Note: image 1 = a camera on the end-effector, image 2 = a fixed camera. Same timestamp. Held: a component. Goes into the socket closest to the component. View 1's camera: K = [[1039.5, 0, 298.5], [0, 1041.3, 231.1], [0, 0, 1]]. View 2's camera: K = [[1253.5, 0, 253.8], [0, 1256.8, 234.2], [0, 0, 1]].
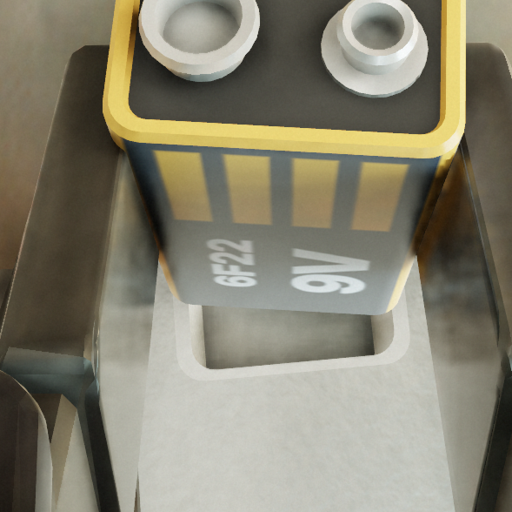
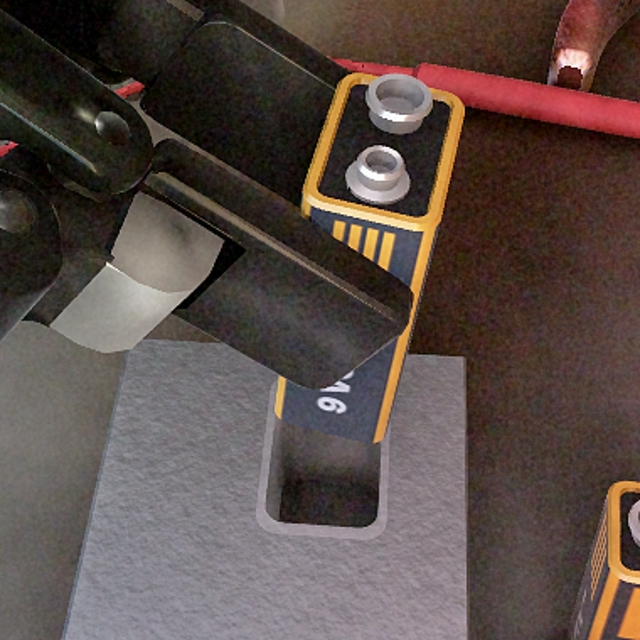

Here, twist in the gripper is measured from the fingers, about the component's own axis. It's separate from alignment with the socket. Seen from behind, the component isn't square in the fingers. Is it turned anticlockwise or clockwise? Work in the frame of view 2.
clockwise
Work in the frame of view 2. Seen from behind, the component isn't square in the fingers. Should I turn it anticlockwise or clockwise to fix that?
anticlockwise
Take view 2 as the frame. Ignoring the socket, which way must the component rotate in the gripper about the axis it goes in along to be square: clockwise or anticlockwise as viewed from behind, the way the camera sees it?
anticlockwise
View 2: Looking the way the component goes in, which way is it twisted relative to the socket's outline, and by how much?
Clockwise, 9°
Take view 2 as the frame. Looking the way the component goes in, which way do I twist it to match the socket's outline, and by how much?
Counterclockwise, 9°
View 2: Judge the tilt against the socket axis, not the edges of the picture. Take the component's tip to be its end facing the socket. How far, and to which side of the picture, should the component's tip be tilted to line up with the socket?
6° to the right
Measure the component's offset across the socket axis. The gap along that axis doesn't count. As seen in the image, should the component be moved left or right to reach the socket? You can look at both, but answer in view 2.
Left
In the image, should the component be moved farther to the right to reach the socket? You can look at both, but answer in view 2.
No
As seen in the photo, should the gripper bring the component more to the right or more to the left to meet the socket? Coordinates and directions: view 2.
It should bring it more to the left.
